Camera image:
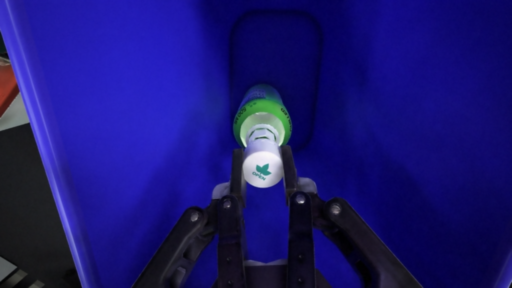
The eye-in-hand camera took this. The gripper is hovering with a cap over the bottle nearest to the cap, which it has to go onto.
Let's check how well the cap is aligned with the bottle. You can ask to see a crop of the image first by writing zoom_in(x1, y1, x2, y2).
zoom_in(210, 100, 310, 200)
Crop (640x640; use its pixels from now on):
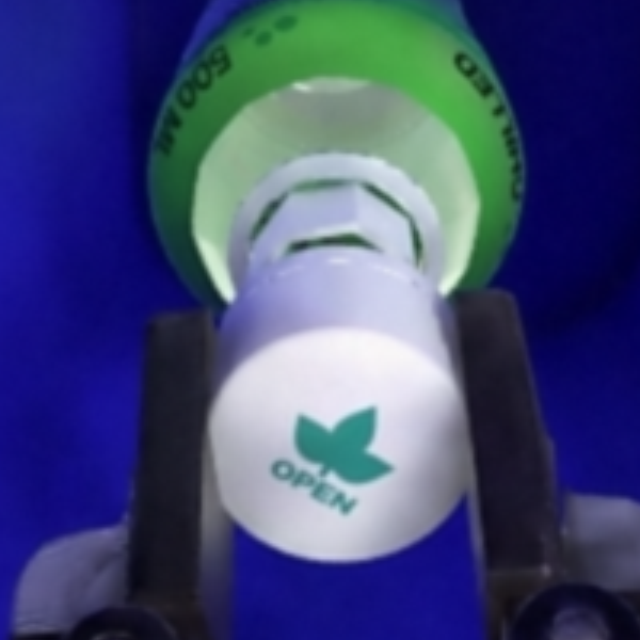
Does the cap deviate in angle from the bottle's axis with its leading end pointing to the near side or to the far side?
near side
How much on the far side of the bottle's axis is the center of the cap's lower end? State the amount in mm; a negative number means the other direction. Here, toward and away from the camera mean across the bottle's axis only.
-1.9
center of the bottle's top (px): (335, 306)
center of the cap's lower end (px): (338, 357)
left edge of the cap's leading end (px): (214, 358)
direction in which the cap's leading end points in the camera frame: [0.03, -0.43, 0.90]
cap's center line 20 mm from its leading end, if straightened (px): (339, 437)
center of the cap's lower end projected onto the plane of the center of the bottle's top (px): (338, 294)
